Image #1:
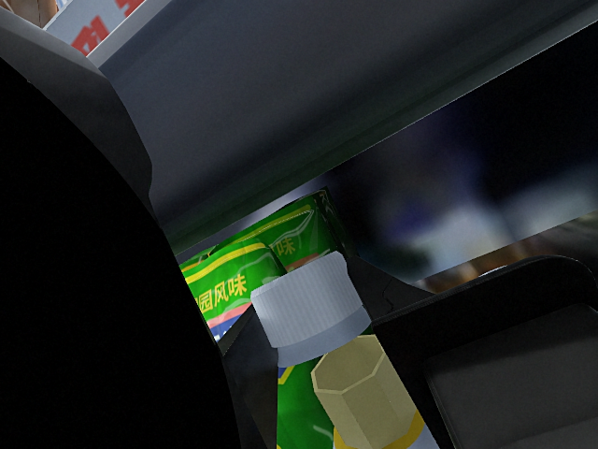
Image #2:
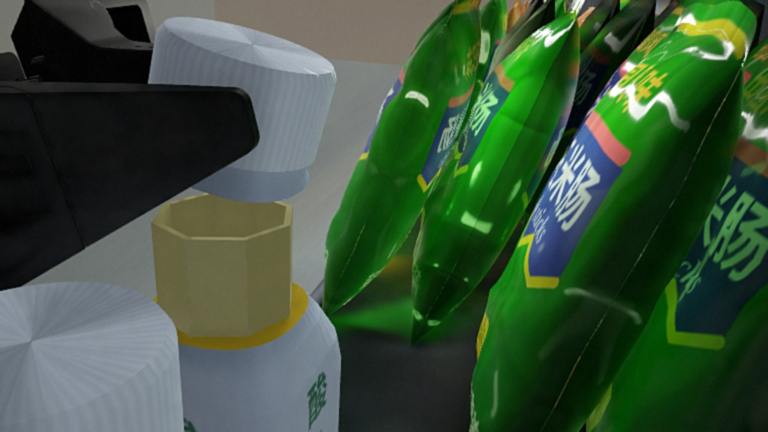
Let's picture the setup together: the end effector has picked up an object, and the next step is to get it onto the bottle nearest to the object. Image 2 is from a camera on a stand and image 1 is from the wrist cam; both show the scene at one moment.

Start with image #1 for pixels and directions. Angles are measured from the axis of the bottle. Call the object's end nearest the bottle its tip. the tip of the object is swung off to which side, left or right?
left
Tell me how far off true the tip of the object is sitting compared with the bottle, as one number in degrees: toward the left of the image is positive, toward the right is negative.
5°
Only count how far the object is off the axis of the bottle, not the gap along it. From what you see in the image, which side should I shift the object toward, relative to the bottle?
The right
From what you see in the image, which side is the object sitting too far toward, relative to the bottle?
The left
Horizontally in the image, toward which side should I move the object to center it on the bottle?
The right.
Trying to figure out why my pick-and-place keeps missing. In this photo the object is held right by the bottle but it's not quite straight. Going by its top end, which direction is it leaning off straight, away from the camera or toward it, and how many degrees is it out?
Away from the camera, 13°
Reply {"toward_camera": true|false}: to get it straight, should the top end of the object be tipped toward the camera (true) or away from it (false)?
{"toward_camera": true}
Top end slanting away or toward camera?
away
